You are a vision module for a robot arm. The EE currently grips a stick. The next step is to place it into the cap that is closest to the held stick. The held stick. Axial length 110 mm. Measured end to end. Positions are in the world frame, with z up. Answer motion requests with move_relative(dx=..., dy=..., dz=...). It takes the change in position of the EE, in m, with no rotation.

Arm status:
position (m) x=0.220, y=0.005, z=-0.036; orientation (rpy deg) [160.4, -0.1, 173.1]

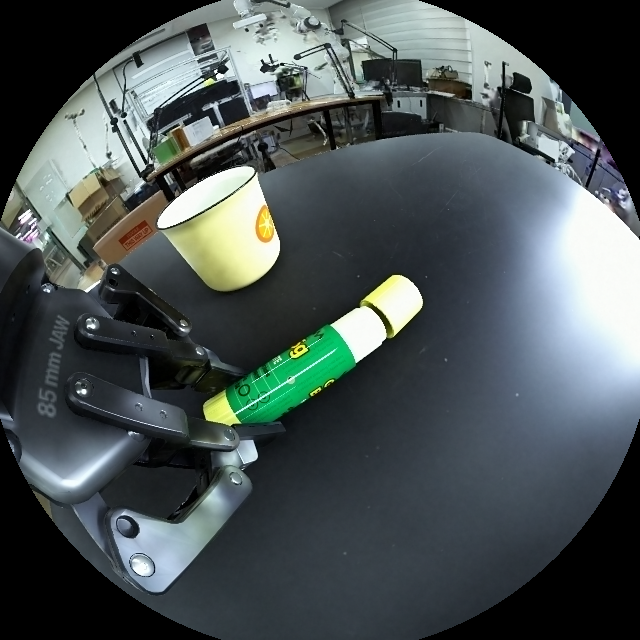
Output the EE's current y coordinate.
0.005 m
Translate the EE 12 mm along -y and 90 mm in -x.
move_relative(dx=-0.090, dy=-0.012, dz=0.000)
